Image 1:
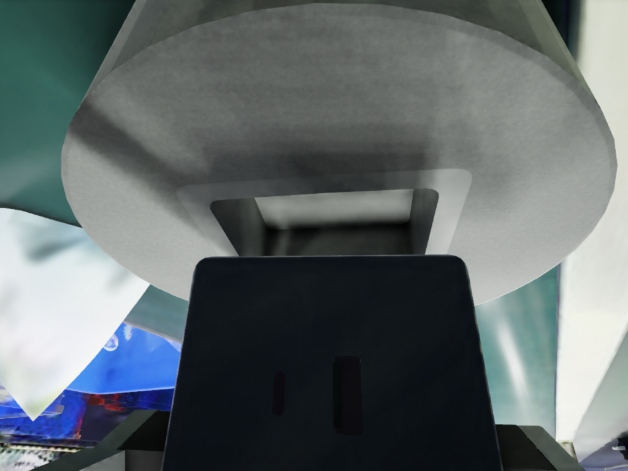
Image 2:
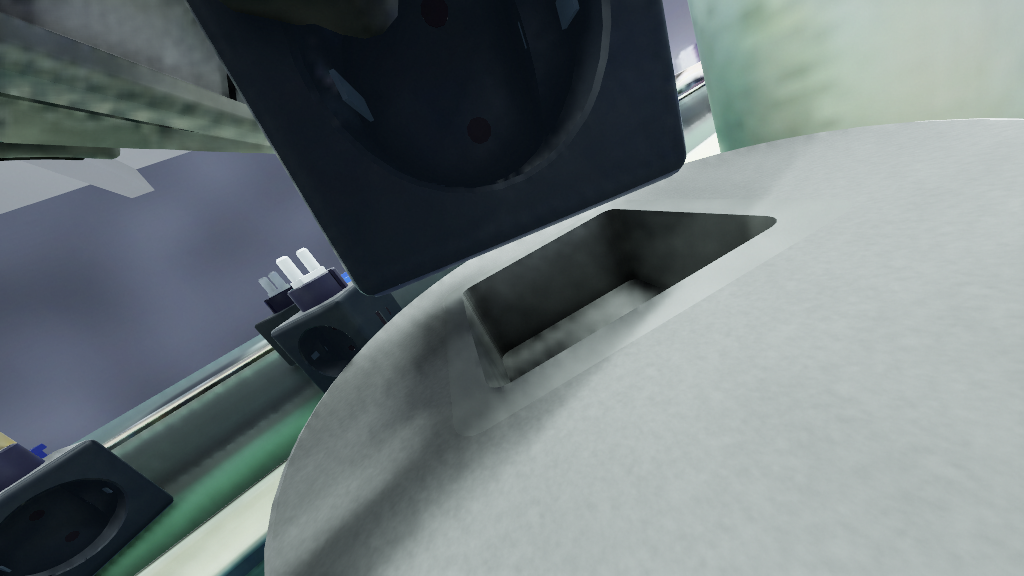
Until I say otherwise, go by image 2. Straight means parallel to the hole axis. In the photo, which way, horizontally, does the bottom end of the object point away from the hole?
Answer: Left
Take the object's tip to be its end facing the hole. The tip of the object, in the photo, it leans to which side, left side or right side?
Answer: left
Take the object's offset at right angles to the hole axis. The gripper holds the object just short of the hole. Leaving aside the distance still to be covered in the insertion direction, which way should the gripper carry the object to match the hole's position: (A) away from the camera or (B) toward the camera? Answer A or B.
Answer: A
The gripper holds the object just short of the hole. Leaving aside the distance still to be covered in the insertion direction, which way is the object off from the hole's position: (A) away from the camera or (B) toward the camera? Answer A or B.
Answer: B
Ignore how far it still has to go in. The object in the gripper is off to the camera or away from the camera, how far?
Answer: To the camera, 1.0 mm.
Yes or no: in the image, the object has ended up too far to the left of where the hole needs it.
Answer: Yes
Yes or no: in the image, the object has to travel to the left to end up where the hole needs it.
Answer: No
